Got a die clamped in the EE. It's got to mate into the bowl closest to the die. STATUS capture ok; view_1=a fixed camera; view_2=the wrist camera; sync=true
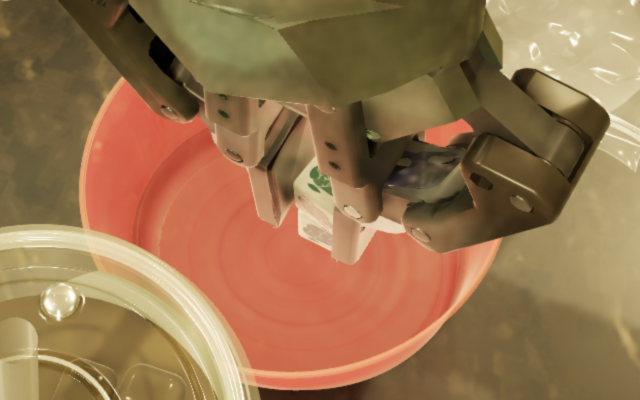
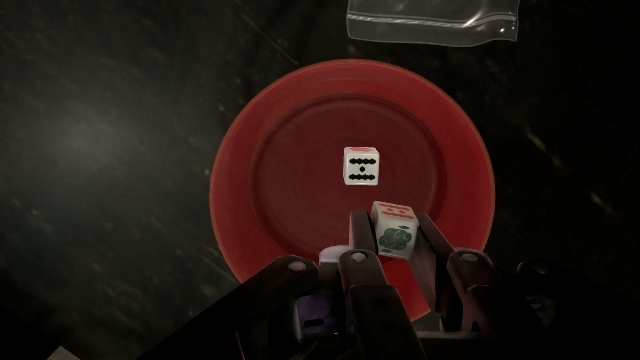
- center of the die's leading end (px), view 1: [335, 202]
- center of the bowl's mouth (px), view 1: [293, 176]
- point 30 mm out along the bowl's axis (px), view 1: [290, 118]
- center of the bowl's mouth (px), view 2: [350, 207]
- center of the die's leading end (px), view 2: [388, 220]
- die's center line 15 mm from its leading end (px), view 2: [394, 237]
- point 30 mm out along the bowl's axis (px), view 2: [355, 233]
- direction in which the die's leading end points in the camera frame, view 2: [-0.01, -0.32, 0.95]
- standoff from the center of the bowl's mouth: 4.5 mm
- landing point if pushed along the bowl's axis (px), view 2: [386, 217]
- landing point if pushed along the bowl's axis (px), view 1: [335, 210]
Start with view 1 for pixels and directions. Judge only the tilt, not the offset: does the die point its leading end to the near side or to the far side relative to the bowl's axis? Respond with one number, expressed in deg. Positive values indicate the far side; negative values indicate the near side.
5
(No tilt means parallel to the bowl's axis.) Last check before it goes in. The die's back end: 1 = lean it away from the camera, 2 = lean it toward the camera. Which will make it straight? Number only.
1
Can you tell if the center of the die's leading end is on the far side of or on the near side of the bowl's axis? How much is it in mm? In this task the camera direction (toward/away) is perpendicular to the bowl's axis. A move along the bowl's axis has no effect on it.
near side, 11.1 mm
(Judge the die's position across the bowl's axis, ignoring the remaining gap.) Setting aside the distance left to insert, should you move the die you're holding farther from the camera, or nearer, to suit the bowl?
Farther
